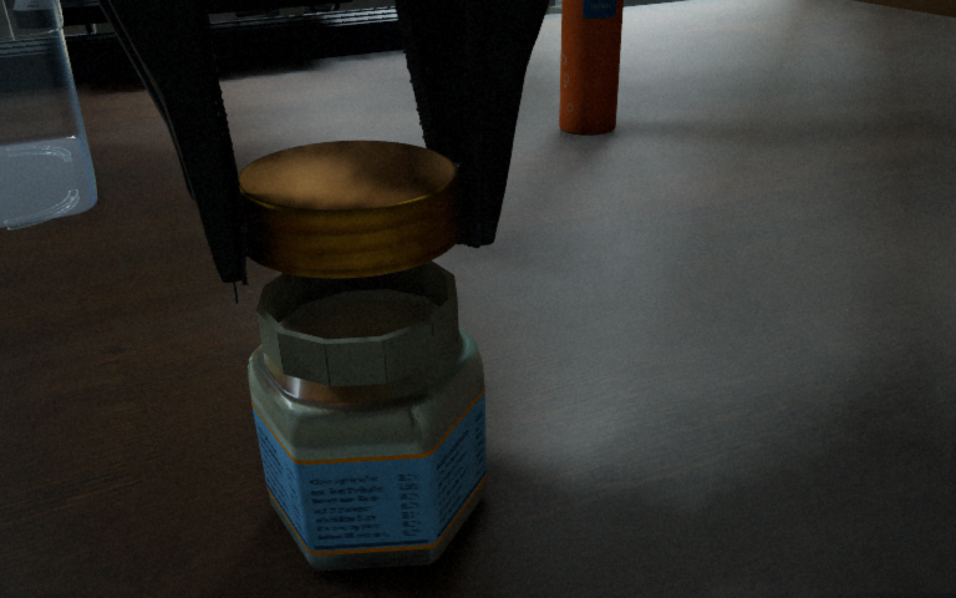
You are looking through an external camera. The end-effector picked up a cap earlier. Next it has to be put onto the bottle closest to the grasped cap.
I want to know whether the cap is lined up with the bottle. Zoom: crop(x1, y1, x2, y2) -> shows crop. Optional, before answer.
crop(190, 160, 550, 520)
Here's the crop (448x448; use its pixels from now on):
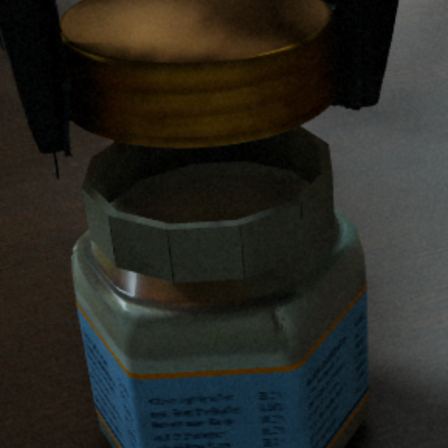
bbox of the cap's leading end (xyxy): [58, 40, 340, 149]
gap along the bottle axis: 6.9 mm
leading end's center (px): (201, 88)
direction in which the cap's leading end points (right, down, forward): [0.00, 0.89, 0.46]
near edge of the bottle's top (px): (215, 228)
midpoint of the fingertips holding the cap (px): (207, 126)
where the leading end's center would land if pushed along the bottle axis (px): (206, 130)
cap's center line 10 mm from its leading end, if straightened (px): (195, 24)
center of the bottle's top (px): (209, 165)
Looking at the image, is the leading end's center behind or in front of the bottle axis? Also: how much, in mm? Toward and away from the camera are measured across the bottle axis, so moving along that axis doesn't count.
behind, 11.6 mm
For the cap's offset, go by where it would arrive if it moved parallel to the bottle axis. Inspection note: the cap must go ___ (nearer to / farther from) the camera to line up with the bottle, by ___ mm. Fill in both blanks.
Nearer to, 11.6 mm
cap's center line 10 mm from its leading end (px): (197, 24)
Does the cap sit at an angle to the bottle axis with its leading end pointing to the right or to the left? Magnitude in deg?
left, 1°
